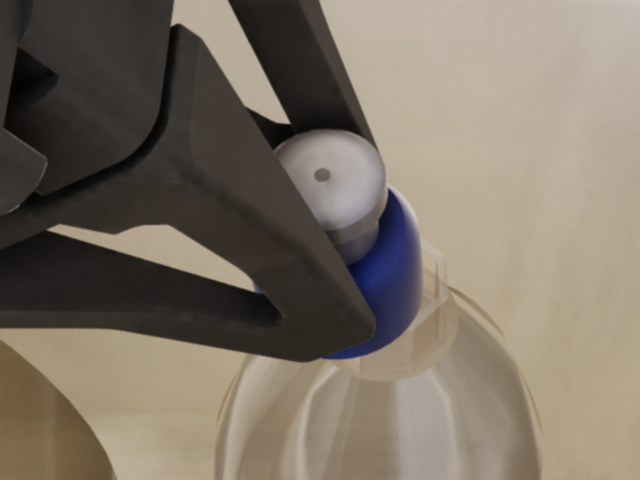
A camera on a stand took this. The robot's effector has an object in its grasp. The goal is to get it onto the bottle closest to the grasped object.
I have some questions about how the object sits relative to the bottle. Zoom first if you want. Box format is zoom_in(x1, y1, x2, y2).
zoom_in(140, 60, 520, 440)
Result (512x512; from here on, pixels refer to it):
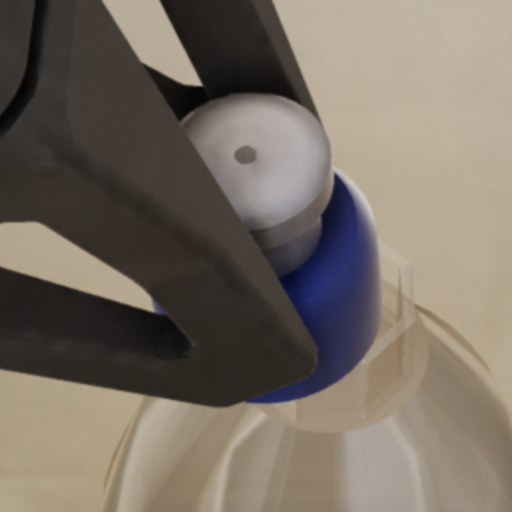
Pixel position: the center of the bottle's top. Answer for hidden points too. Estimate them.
(329, 293)
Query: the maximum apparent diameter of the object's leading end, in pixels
228
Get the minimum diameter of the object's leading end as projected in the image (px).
190
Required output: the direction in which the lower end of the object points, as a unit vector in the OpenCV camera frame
[0.09, 0.56, 0.83]
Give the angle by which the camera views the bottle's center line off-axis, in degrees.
34
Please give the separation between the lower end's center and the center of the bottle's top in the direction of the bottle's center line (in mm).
3
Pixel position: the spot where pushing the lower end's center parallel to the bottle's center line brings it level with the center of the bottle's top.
(269, 321)
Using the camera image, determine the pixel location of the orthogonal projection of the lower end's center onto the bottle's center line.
(330, 278)
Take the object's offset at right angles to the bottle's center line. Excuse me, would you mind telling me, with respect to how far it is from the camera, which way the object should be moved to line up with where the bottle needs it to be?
Farther from the camera
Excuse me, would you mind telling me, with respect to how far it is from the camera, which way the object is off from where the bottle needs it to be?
Too near the camera
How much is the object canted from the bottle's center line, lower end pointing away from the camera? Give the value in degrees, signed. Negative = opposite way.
+1
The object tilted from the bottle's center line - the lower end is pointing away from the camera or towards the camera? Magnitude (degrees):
1° away
